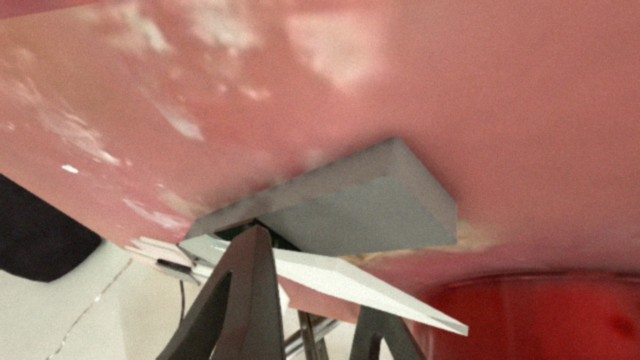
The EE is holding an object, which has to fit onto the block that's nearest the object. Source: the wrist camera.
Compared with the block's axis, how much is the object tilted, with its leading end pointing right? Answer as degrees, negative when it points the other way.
2.7
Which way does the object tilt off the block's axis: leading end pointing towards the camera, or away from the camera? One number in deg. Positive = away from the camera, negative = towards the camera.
-12.1
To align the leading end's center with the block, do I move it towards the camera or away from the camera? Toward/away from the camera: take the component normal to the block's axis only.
Away
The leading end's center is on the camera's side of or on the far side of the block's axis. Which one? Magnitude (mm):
Camera's side, 19.3 mm
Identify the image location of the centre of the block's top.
(342, 228)
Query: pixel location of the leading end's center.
(329, 279)
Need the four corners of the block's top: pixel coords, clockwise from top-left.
(253, 217), (396, 171), (459, 244), (314, 259)
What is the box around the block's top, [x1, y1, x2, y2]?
[253, 171, 459, 259]
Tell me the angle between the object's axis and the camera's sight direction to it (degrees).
84.4°
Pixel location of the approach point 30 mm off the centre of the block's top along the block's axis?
(328, 288)
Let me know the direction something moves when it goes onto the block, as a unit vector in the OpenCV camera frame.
[0.27, -0.76, 0.59]
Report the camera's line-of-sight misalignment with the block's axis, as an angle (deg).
62.2°
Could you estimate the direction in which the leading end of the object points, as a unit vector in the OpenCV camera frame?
[0.32, -0.86, 0.40]
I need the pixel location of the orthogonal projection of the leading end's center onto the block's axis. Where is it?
(326, 293)
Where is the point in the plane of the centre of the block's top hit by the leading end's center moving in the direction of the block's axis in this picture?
(347, 209)
